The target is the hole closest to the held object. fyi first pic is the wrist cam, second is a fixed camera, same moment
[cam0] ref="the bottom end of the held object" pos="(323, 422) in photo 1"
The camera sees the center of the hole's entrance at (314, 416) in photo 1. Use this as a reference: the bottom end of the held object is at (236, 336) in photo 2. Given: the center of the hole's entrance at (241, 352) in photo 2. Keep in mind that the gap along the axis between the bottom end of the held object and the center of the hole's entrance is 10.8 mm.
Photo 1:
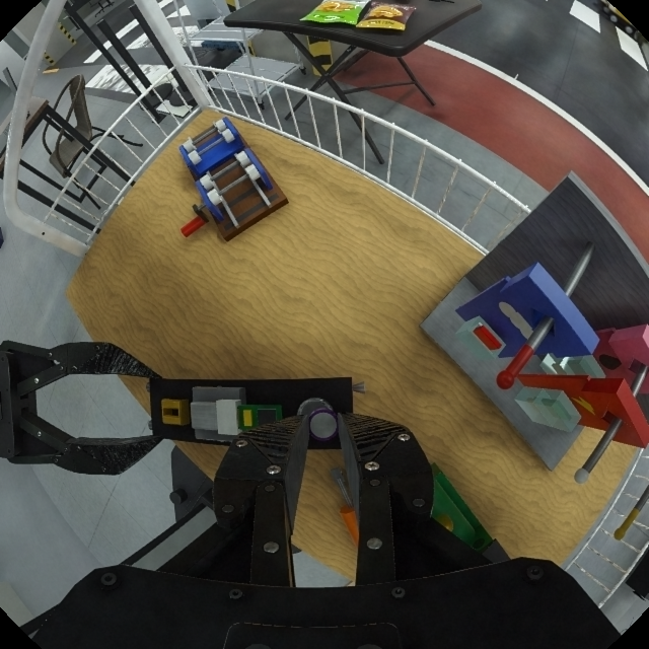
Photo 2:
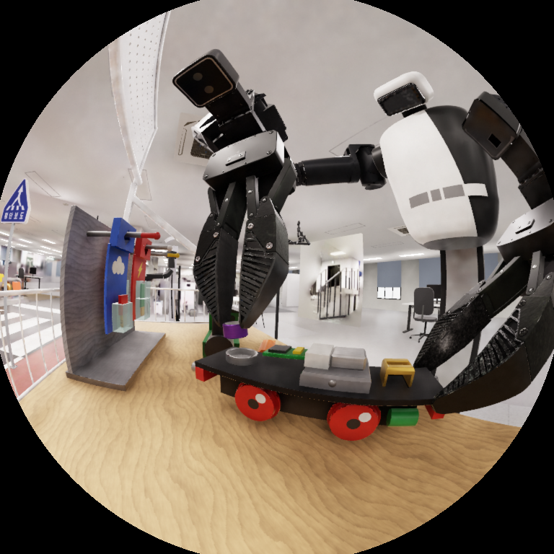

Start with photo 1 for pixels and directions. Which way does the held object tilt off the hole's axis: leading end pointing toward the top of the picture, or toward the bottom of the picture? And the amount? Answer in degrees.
3° down
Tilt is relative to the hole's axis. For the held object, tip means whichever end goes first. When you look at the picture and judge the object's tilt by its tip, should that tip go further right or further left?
The tip should go further right.
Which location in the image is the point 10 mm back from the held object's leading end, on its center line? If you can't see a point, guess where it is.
(323, 425)
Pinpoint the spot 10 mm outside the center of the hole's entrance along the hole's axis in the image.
(312, 419)
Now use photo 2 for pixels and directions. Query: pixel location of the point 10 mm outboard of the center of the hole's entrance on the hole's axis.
(242, 339)
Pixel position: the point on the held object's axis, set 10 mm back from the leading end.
(234, 322)
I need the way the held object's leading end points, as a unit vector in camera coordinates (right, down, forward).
[0.08, 1.00, -0.05]
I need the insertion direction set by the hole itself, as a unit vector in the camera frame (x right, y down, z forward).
[-0.04, 1.00, -0.05]
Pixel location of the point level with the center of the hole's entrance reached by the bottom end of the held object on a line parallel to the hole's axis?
(235, 349)
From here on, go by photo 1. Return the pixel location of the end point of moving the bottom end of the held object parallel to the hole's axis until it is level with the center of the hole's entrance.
(325, 419)
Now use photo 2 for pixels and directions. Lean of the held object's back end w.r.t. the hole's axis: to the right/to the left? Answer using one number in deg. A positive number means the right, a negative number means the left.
-7
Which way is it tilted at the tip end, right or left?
right
